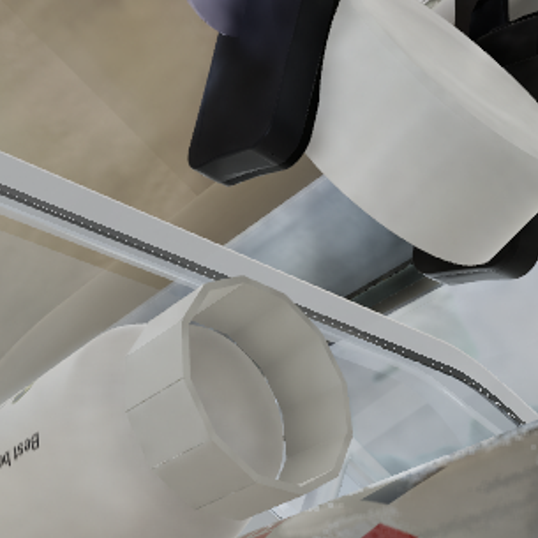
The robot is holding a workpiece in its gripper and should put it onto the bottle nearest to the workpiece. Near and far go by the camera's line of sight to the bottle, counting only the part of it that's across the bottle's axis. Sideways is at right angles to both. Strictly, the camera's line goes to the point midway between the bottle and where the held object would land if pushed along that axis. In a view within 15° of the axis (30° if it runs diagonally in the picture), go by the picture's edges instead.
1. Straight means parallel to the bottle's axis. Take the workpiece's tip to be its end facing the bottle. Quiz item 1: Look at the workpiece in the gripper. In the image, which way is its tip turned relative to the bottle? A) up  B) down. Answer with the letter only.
B
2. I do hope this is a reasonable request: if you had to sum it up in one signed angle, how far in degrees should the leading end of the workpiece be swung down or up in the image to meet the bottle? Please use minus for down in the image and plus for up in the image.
+15°
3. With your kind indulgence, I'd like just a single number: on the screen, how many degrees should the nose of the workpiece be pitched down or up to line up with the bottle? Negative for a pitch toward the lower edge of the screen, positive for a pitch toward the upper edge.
+15°
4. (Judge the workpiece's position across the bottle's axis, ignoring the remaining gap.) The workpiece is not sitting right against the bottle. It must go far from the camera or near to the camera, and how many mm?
Near to the camera, by 16.5 mm.
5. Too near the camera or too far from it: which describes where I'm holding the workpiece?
Too far from it.
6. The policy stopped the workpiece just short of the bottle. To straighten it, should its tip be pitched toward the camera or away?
Its tip should be pitched away from the camera.
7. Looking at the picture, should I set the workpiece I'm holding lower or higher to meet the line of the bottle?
lower
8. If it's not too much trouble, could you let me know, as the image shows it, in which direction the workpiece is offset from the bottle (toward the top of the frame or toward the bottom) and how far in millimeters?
Toward the top of the frame, 20.4 mm
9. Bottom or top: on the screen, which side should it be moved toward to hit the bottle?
bottom
